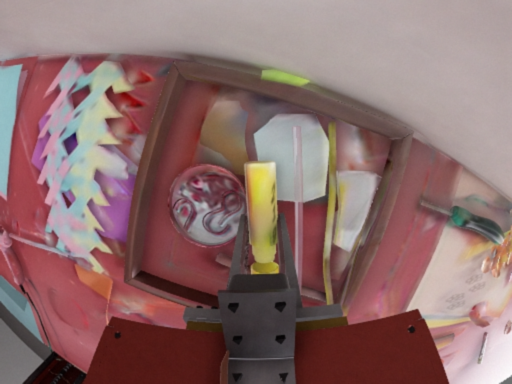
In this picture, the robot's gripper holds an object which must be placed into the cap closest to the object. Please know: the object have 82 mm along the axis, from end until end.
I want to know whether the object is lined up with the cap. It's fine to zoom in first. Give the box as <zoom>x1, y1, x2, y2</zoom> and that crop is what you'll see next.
<zoom>200, 180, 320, 300</zoom>
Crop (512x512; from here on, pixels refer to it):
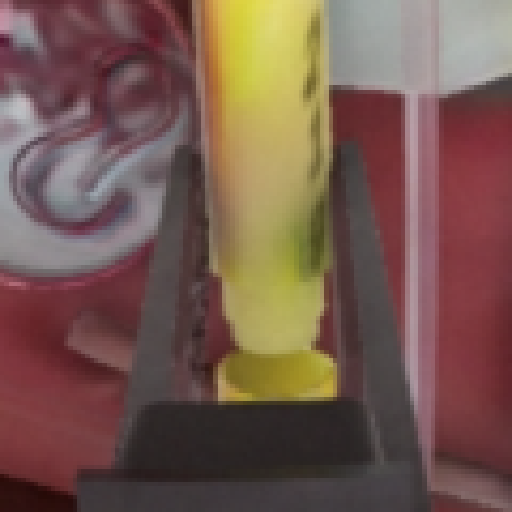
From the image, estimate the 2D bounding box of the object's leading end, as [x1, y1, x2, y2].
[233, 315, 318, 355]
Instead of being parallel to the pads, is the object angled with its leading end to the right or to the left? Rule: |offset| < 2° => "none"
none
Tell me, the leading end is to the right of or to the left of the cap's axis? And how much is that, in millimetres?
0.0 mm
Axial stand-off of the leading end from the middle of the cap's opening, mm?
7.3 mm
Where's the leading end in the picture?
(275, 334)
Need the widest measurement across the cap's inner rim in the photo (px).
103
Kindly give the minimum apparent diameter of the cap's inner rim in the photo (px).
49
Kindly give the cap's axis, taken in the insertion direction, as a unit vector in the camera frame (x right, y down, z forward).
[0.03, 0.98, 0.17]
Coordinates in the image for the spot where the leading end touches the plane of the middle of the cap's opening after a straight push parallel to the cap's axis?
(276, 365)
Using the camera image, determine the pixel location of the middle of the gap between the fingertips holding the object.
(268, 186)
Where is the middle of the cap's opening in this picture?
(276, 369)
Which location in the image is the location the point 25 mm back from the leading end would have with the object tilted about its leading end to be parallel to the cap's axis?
(272, 219)
